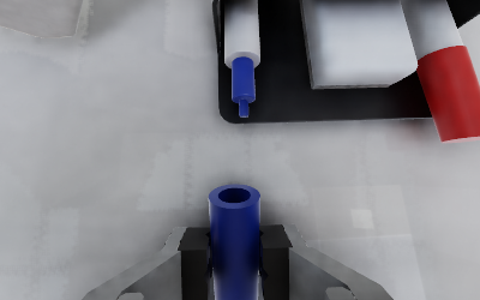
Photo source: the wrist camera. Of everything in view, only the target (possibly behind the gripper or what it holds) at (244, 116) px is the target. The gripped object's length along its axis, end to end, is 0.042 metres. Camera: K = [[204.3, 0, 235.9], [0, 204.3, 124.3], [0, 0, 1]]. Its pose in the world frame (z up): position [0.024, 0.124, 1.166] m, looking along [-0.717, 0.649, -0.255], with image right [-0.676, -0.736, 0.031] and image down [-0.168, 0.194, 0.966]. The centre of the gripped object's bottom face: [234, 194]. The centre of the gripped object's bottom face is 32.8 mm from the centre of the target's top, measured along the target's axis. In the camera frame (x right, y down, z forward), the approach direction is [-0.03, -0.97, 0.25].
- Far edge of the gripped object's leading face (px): [234, 184]
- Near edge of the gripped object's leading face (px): [233, 208]
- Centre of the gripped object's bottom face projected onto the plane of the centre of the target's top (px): [232, 110]

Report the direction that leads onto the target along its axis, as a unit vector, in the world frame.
[0.00, 0.00, -1.00]

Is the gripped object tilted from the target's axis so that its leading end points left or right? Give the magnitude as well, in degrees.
Right, 1 degree

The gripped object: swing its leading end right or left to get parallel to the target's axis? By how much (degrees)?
Left, 1 degree

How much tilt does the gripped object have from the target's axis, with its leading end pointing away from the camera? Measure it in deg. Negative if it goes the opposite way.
-22

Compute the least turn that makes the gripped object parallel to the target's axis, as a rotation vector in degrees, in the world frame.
[15, 16, 0]

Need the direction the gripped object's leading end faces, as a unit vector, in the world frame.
[0.27, -0.26, -0.93]

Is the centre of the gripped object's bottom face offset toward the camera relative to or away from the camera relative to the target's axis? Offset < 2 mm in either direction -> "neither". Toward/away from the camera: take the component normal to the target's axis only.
Toward

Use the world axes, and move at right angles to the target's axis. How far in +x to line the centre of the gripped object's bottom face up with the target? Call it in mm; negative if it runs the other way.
-10.5
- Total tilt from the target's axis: 22 degrees
